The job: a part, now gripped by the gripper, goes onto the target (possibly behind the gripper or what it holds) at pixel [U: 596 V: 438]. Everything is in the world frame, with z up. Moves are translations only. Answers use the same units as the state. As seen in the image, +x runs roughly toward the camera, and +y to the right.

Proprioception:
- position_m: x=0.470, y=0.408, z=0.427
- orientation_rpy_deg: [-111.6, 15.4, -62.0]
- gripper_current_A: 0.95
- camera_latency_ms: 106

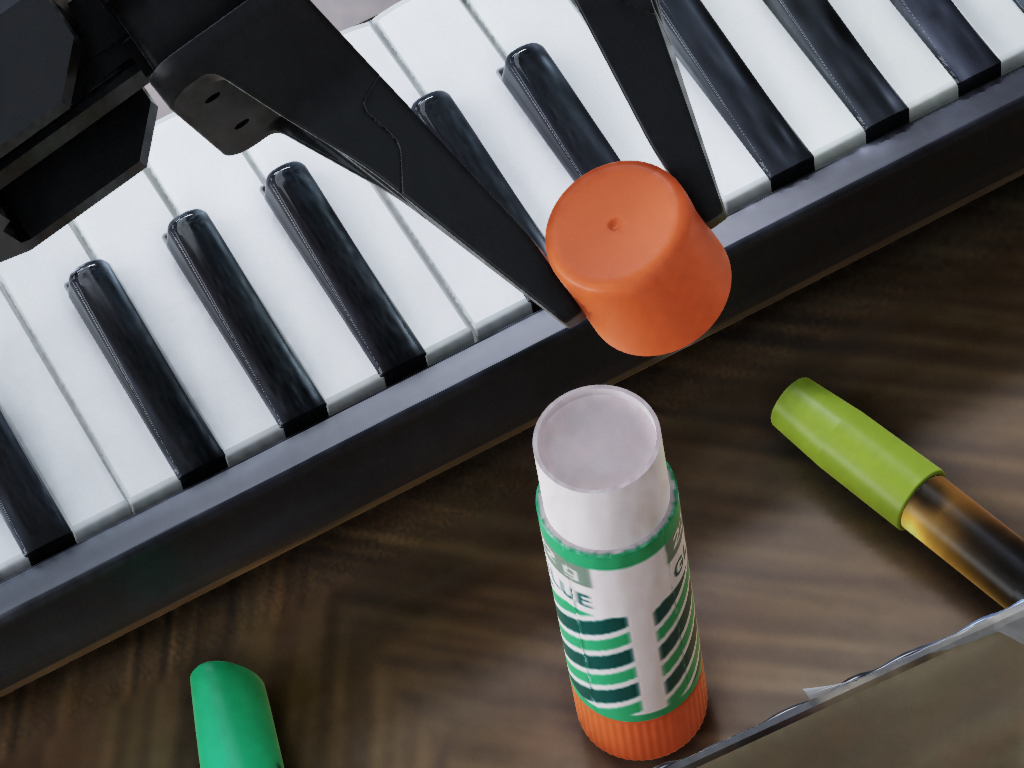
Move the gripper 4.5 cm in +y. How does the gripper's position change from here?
x=0.000, y=0.045, z=0.000
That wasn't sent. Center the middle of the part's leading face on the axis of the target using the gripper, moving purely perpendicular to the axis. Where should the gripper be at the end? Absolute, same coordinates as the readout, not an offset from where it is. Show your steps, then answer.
Now at x=0.470, y=0.408, z=0.427
Move by x=0.005, y=-0.014, z=0.000
x: 0.470 + 0.005 = 0.475
y: 0.408 - 0.014 = 0.394
z: 0.427 + 0.000 = 0.427
Final answer: x=0.475, y=0.394, z=0.427
